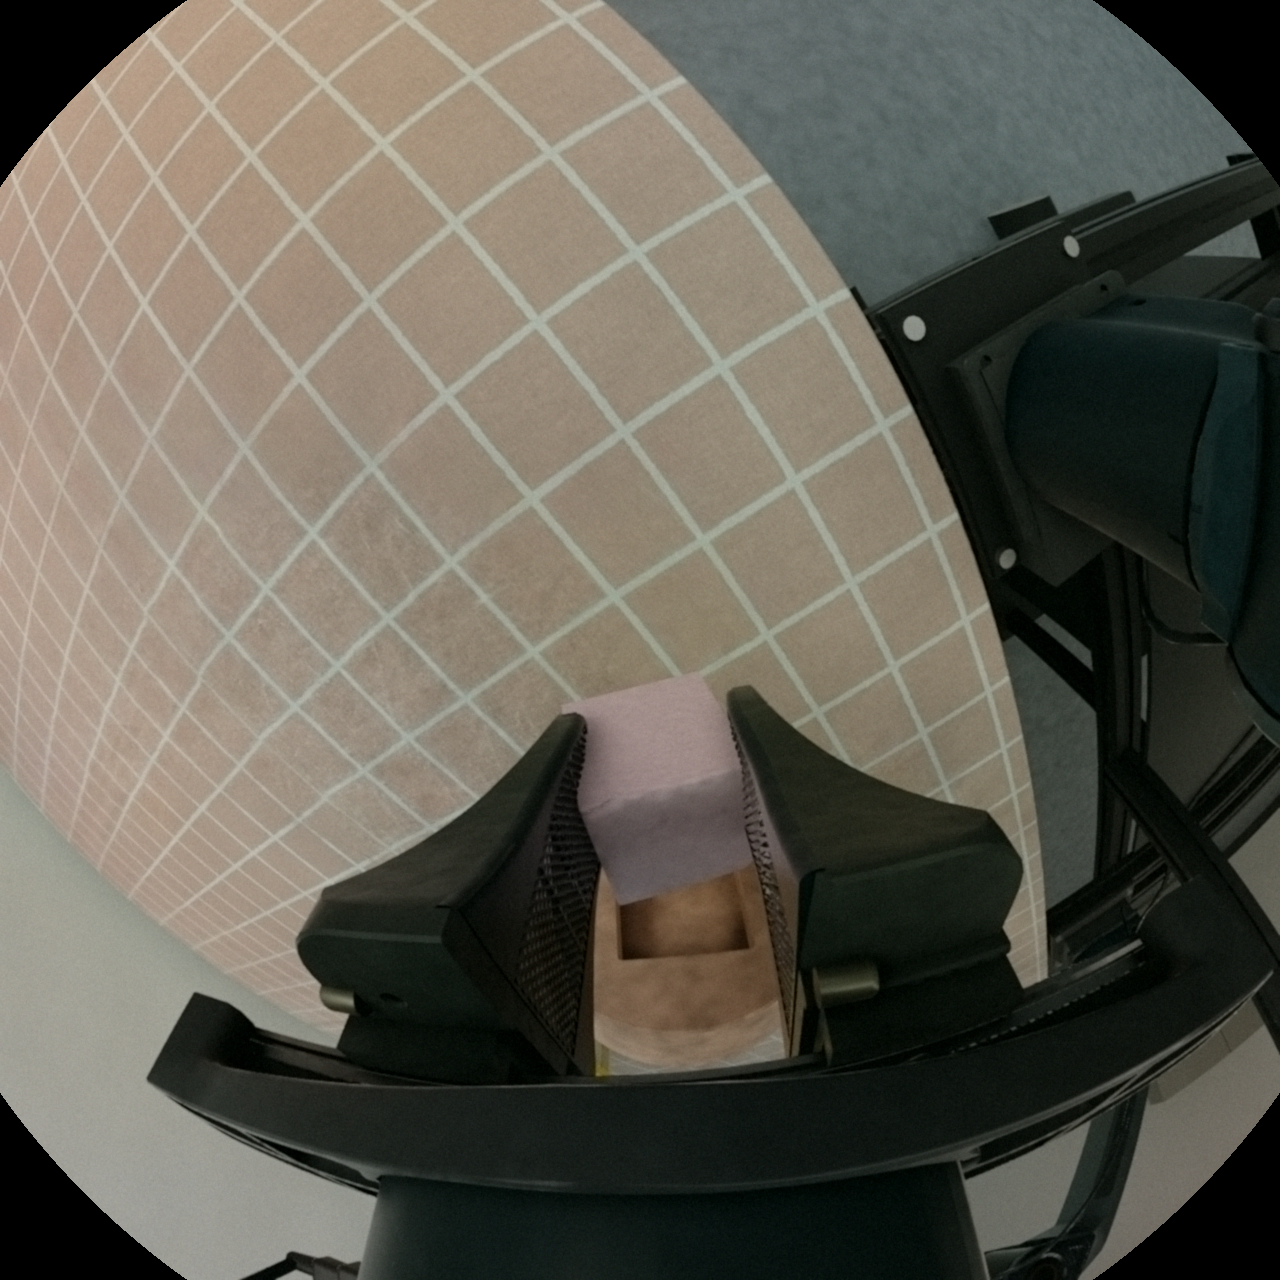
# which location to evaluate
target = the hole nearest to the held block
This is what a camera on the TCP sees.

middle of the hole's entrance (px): [678, 898]
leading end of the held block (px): [672, 832]
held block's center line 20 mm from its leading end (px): [657, 772]
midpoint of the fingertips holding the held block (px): [662, 745]
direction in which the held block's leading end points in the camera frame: [0.20, 0.87, 0.45]
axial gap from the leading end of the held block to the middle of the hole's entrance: 29 mm
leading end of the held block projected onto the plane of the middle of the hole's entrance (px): [678, 898]
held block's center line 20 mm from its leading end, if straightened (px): [666, 772]
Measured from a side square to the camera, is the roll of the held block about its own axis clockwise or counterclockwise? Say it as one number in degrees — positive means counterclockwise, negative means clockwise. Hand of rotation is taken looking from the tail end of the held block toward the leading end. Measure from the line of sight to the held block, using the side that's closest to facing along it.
3
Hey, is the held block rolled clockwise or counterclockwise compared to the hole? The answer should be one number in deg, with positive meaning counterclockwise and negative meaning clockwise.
10
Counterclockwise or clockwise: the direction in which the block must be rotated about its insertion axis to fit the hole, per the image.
clockwise
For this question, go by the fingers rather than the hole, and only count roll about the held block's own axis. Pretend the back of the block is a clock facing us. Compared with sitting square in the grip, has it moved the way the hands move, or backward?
It has moved backward, 11°.
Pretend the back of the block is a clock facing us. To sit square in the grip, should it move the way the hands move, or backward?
It should move the way the hands move, 11°.
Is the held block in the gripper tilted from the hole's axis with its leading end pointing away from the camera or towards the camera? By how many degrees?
1 degree towards
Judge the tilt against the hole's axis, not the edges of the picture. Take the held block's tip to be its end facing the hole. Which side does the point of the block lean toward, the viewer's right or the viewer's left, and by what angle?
The viewer's right, 6°
